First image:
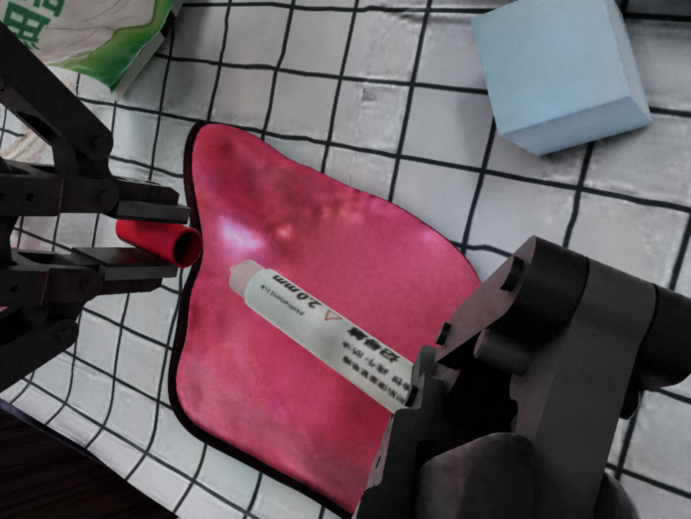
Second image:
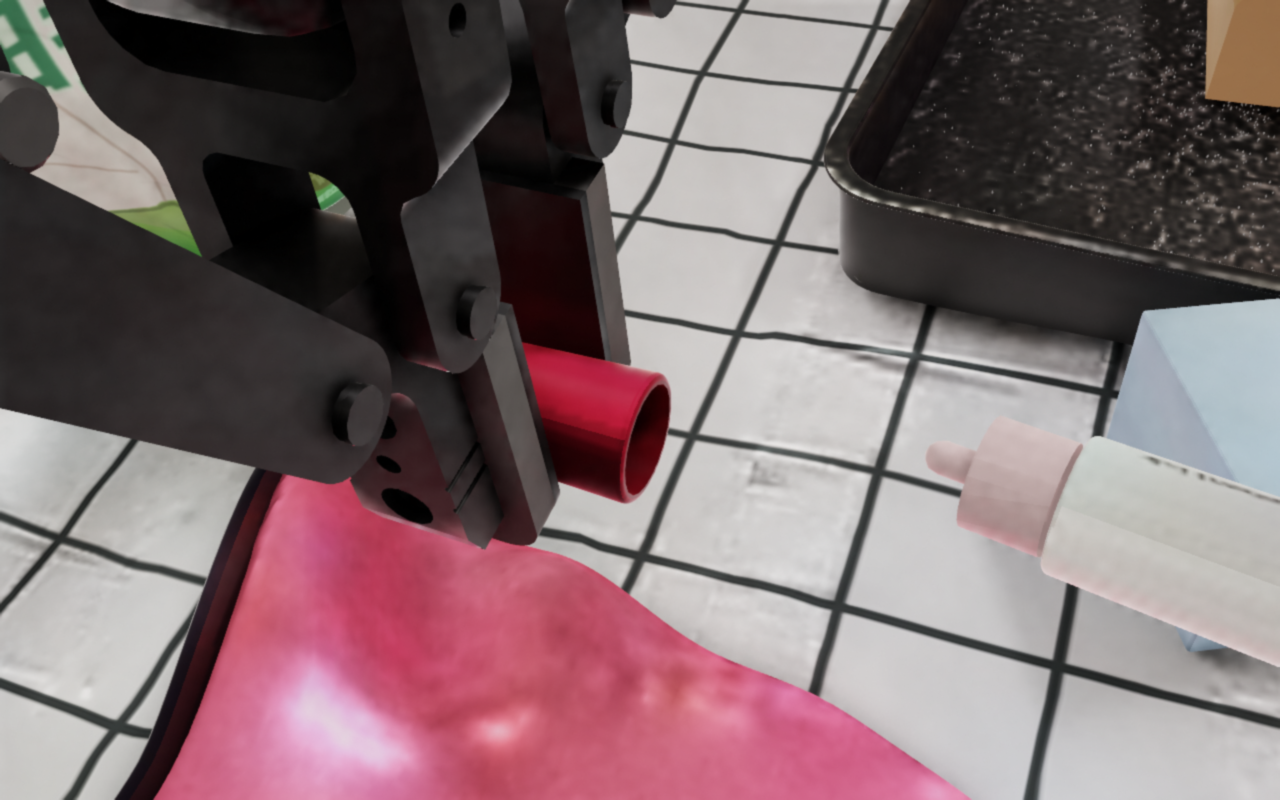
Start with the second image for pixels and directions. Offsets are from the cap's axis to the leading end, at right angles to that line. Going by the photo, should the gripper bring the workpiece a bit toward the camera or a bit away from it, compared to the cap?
A bit away from the camera, 6.2 mm.
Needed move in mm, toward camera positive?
-6.2 mm
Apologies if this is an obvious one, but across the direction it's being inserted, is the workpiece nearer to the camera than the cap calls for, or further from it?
nearer
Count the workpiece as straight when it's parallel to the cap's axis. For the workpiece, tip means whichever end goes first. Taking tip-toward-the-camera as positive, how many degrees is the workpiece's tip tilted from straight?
-9 degrees
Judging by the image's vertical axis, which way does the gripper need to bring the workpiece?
Down
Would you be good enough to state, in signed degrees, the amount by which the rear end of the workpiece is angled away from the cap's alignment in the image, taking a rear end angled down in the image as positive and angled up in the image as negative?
+6°
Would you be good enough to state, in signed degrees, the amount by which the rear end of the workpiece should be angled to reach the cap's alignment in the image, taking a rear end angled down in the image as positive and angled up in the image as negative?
-6°
